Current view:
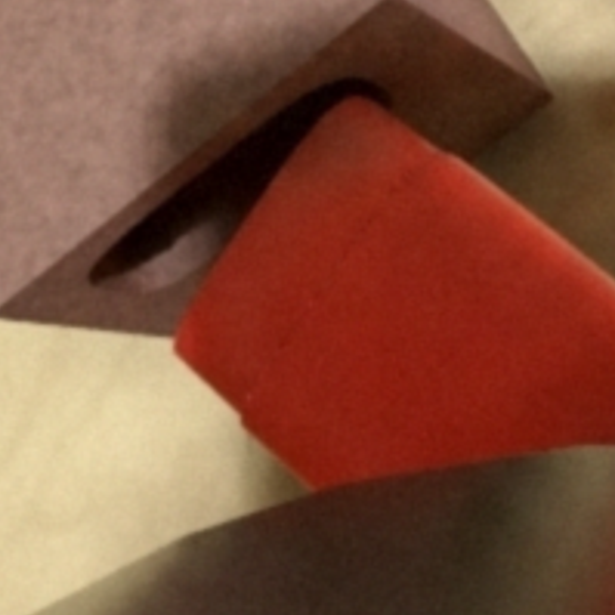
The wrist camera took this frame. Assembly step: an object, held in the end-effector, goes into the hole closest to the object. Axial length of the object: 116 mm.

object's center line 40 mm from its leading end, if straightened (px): (432, 505)
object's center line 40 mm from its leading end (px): (516, 431)
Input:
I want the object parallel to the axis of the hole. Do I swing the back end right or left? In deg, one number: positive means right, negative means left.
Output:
-18
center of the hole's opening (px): (241, 190)
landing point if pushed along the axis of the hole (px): (251, 184)
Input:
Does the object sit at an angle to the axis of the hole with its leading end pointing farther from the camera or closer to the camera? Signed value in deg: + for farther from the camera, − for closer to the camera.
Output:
3
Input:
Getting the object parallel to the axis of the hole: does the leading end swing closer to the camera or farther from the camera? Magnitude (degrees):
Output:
closer, 3°
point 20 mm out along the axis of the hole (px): (313, 320)
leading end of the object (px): (275, 227)
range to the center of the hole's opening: 19.3 cm
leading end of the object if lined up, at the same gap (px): (265, 233)
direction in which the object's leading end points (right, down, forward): [-0.72, -0.56, 0.41]
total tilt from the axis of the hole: 19°
